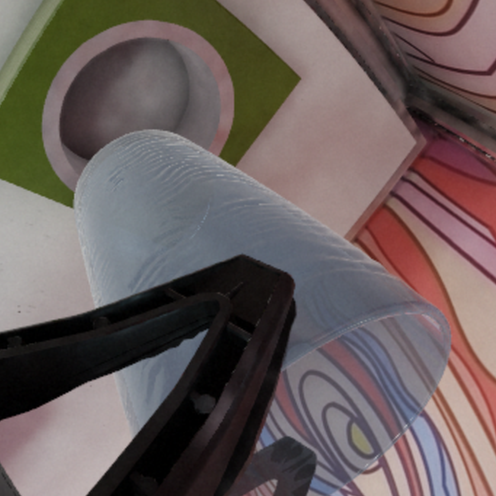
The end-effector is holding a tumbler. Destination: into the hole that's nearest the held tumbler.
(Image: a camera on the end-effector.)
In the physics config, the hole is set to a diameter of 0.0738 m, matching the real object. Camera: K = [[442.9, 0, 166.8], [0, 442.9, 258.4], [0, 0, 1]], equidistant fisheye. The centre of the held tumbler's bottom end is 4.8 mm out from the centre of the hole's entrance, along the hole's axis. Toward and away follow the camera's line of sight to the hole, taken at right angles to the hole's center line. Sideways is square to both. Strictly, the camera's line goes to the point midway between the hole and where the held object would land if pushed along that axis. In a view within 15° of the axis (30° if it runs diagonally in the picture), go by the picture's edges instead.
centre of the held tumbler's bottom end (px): (145, 199)
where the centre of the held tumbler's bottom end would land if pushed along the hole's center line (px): (142, 194)
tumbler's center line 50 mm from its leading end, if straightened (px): (189, 264)
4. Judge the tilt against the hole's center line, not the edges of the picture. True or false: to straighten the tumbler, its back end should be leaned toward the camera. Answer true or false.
false
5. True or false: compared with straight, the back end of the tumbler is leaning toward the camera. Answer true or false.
true
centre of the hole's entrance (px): (144, 121)
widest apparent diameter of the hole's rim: 170 px
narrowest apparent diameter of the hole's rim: 148 px
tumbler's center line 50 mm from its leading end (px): (184, 253)
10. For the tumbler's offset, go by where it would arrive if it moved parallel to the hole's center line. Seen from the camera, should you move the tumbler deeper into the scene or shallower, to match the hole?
Shallower
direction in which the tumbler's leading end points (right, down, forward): [-0.33, -0.51, 0.80]
